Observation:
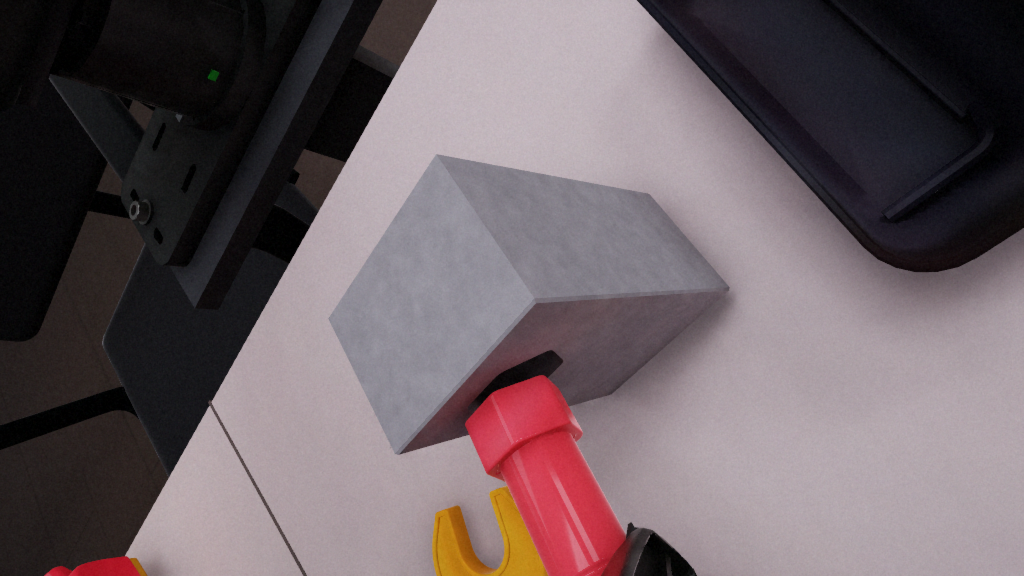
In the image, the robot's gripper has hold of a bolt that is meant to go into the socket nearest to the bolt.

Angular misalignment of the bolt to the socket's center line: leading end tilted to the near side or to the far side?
far side
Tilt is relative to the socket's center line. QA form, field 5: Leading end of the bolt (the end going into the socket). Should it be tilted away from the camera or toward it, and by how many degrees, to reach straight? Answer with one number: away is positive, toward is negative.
-8°
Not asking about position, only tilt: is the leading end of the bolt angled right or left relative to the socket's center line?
right
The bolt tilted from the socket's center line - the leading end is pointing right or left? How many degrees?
4° right
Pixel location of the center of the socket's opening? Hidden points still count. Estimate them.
(517, 384)
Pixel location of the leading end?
(512, 405)
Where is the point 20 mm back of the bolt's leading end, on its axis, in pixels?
(558, 497)
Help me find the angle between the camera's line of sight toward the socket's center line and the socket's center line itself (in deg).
73
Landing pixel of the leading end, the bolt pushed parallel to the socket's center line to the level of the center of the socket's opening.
(504, 391)
